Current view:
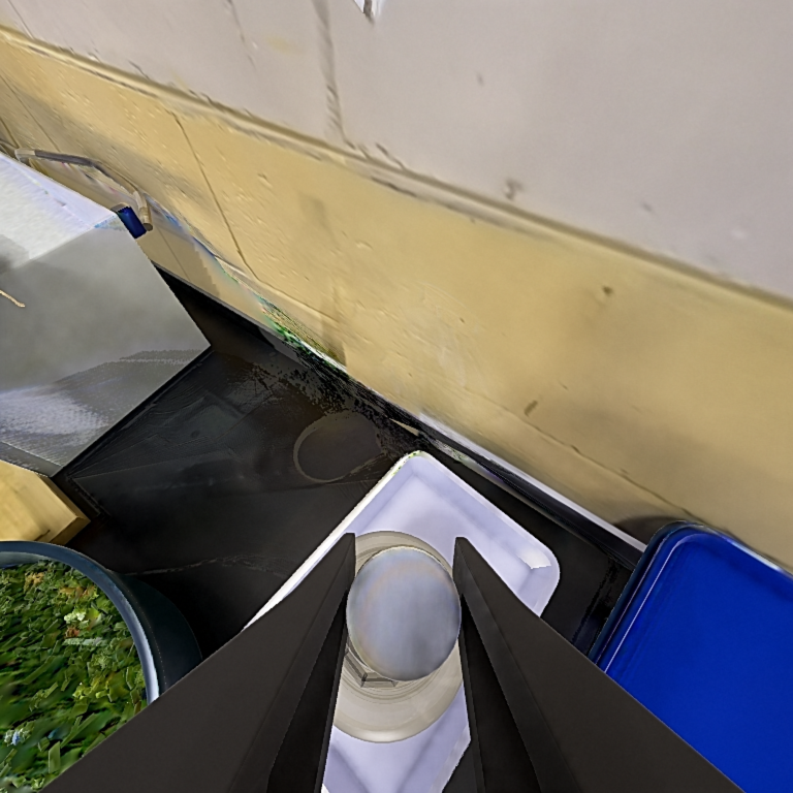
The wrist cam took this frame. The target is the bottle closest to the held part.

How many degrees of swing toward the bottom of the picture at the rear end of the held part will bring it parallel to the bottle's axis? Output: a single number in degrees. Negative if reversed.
-4
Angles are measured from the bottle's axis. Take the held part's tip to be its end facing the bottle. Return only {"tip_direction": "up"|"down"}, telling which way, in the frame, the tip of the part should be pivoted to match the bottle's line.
{"tip_direction": "down"}
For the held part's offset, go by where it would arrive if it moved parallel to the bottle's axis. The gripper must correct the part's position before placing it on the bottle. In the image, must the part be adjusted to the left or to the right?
To the left
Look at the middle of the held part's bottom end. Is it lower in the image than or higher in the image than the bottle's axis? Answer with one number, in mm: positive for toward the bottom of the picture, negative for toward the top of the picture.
-9
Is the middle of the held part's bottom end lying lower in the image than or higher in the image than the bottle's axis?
Higher
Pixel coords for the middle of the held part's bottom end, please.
(403, 603)
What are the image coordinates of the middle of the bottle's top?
(378, 637)
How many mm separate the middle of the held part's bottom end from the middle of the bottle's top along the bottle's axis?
Unclear when looking along the axis: probably 2 to 16 mm. A side view would help.
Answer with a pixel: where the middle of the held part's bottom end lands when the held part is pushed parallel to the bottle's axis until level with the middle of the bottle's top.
(402, 603)
